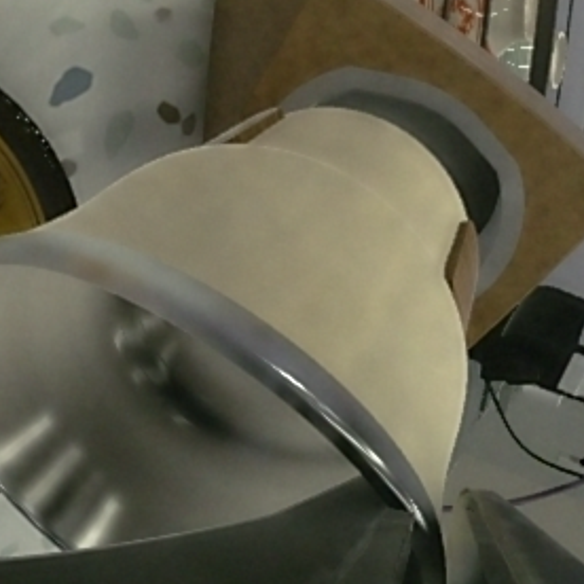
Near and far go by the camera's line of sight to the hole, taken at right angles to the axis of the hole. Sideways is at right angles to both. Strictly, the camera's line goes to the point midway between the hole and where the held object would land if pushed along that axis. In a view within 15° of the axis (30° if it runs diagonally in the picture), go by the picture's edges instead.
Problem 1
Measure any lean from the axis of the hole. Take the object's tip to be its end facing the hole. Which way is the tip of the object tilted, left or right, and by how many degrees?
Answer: Right, 3.3 degrees

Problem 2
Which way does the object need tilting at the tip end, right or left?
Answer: Left

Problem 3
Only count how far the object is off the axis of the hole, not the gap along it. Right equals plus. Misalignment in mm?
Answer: -6.3 mm

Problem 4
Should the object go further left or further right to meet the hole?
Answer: right

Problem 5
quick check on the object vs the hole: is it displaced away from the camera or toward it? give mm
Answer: toward the camera, 2.1 mm

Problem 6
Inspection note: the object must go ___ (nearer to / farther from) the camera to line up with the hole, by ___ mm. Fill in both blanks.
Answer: Farther from, 2.1 mm
